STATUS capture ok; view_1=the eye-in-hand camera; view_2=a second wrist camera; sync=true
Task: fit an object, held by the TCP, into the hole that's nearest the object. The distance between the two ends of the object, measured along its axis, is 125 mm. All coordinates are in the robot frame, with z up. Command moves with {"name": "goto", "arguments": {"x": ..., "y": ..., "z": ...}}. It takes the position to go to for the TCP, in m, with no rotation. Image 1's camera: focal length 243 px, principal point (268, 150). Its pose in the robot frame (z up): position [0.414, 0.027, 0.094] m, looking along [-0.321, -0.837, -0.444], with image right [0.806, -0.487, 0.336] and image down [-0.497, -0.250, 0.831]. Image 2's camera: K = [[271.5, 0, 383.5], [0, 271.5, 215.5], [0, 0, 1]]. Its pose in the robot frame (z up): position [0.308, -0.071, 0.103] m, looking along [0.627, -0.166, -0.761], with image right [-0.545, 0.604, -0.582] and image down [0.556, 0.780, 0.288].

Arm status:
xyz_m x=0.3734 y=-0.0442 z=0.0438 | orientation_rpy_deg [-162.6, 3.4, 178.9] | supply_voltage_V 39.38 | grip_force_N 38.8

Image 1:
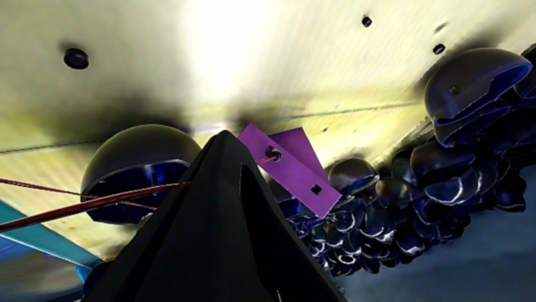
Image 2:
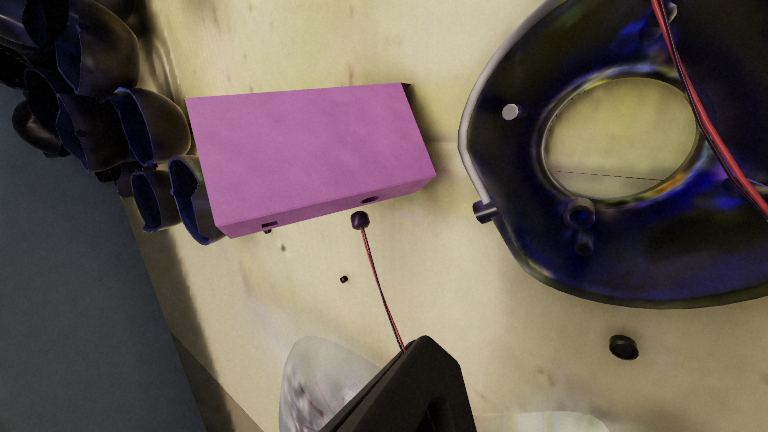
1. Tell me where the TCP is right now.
x=0.3734 y=-0.0442 z=0.0438
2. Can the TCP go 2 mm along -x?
{"name": "goto", "arguments": {"x": 0.3714, "y": -0.0442, "z": 0.0438}}
